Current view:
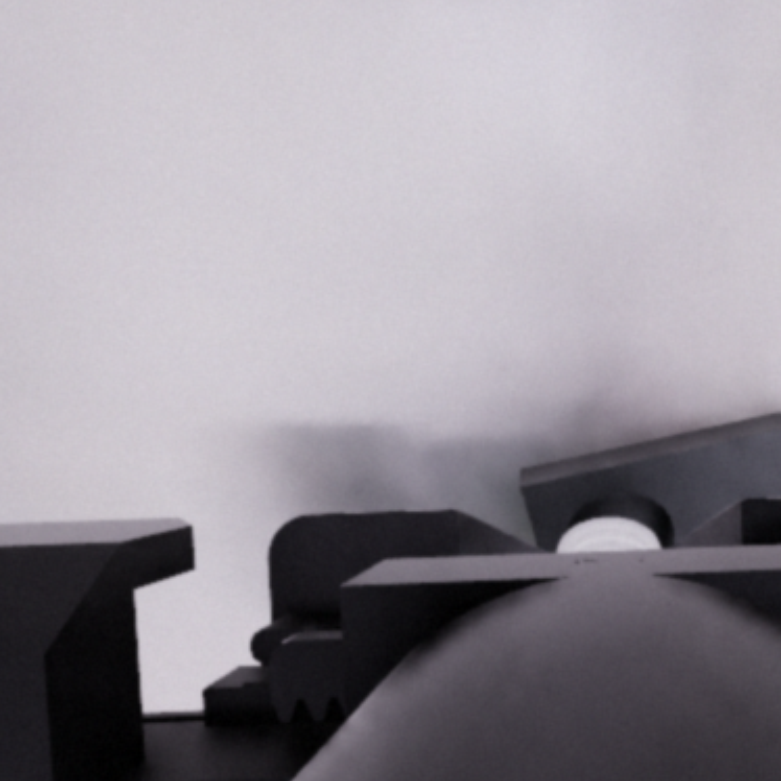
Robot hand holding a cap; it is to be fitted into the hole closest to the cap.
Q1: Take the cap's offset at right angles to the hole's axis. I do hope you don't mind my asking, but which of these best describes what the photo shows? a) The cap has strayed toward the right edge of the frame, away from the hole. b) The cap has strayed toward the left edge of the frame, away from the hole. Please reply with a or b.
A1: b
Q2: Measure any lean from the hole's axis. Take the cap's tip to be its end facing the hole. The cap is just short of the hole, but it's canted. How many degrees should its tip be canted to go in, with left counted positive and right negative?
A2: +6°
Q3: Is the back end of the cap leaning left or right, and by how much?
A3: Left, 6°
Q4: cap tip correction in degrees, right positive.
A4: -6
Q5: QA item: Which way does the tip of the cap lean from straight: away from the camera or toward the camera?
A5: The tip leans 14° toward the camera.
